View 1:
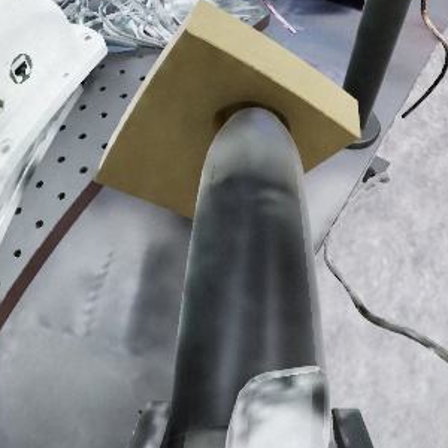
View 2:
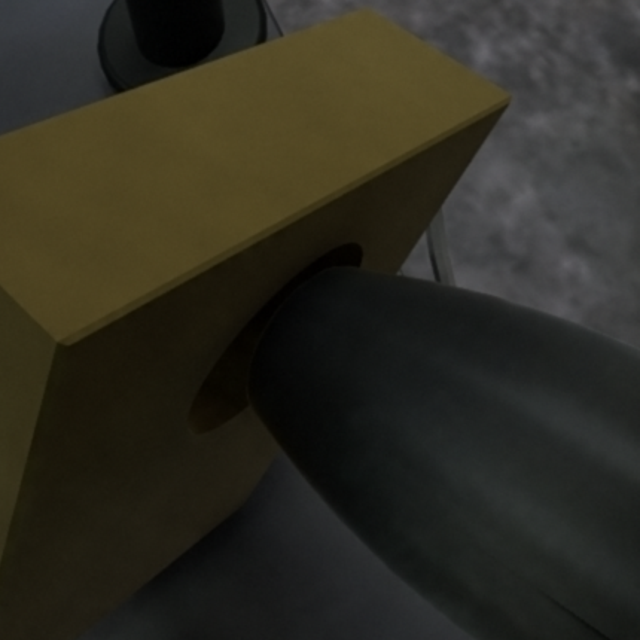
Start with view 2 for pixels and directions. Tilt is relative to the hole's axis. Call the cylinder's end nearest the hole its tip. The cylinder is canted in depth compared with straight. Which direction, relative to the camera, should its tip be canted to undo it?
Toward the camera
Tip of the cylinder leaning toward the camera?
No
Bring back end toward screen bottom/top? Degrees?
Toward screen bottom, 7°
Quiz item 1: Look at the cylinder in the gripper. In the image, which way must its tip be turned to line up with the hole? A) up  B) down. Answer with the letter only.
A
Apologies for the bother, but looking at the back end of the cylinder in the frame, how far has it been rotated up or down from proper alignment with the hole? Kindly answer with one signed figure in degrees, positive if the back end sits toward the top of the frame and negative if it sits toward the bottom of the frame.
+7°
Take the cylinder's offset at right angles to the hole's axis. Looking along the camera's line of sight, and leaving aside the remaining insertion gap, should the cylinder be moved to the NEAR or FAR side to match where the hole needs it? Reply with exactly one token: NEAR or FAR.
FAR
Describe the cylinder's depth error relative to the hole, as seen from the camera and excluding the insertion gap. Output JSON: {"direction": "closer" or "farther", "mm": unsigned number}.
{"direction": "closer", "mm": 4}
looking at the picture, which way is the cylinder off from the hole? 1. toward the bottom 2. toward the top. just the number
2
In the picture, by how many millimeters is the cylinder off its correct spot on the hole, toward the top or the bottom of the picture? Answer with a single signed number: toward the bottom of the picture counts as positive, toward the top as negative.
-3 mm
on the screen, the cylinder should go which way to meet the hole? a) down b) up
a
